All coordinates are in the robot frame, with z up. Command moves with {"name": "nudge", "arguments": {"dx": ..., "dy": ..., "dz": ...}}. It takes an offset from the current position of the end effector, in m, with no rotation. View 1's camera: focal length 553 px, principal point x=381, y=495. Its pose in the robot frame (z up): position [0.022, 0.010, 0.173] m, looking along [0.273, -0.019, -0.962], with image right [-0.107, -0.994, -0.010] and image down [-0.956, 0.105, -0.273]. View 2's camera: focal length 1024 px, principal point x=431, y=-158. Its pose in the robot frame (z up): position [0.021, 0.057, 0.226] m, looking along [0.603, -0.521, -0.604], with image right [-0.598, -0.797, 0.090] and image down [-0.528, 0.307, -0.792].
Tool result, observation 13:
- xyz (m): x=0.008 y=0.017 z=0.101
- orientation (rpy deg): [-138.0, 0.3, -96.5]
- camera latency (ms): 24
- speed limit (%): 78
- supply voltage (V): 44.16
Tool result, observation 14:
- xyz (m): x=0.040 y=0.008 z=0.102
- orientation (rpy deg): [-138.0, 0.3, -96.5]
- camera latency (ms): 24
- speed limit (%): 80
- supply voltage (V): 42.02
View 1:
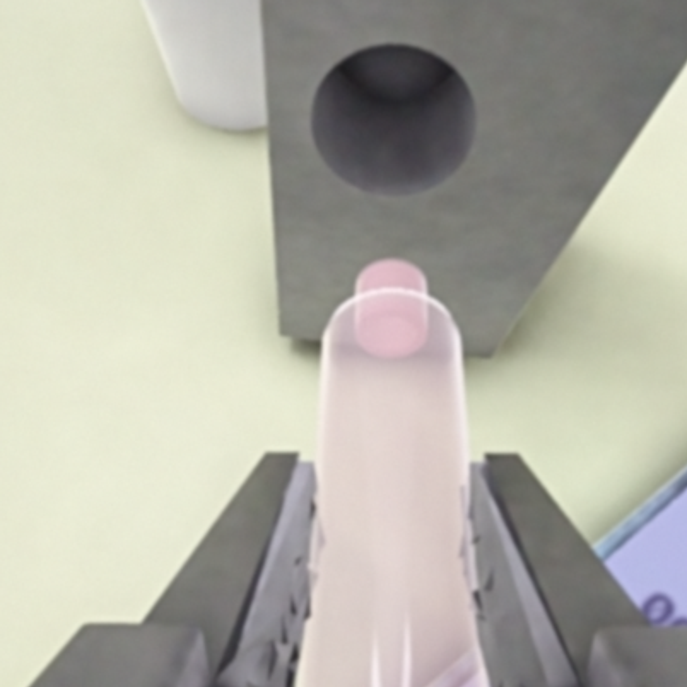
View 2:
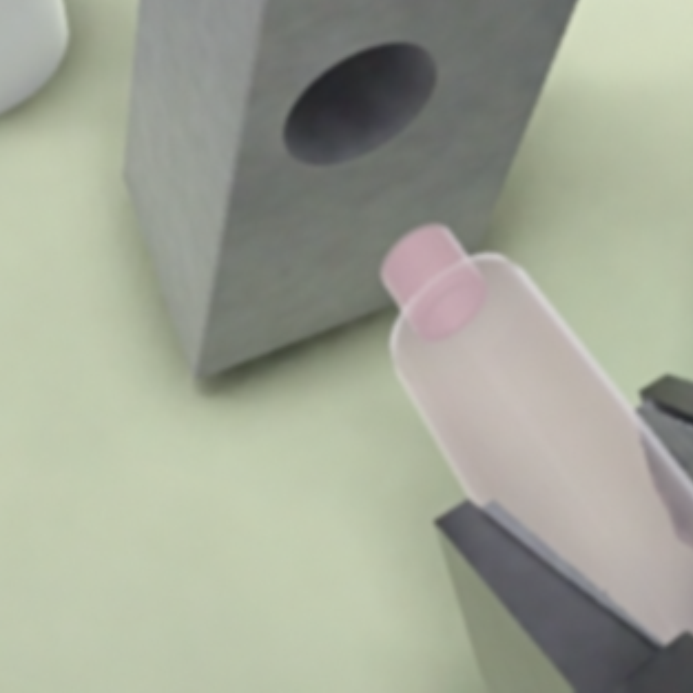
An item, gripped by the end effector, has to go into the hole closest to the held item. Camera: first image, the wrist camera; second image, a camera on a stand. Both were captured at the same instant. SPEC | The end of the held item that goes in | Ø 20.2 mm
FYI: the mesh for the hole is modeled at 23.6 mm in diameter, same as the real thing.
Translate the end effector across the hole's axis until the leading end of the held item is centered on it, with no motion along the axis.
{"name": "nudge", "arguments": {"dx": 0.000, "dy": 0.000, "dz": 0.012}}
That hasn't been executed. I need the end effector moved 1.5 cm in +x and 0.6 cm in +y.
{"name": "nudge", "arguments": {"dx": 0.015, "dy": 0.006, "dz": 0.000}}
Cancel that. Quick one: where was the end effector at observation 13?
x=0.008 y=0.017 z=0.101
